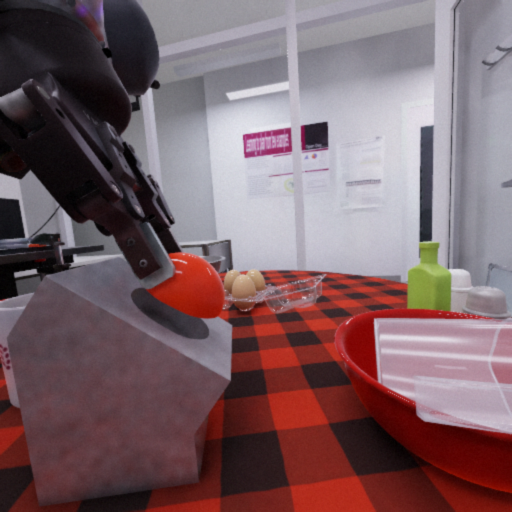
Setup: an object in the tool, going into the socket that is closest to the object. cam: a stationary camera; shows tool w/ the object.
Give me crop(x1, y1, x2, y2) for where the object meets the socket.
crop(100, 200, 260, 360)
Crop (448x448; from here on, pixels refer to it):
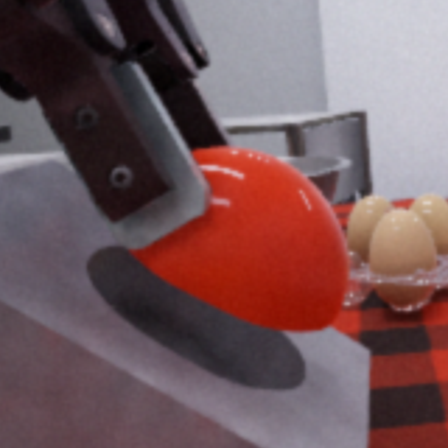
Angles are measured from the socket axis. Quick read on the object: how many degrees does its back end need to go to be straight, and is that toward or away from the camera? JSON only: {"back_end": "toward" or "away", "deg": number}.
{"back_end": "away", "deg": 7}
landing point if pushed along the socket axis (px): (195, 316)
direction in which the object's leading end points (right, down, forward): [-0.50, 0.85, 0.18]
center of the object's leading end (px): (228, 265)
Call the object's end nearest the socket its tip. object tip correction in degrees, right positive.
-4
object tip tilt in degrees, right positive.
4
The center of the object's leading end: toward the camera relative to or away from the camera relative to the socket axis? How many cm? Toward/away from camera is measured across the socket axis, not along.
toward, 0.18 cm
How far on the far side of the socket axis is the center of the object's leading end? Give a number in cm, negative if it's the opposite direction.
-0.18
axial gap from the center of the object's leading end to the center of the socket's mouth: 1.56 cm
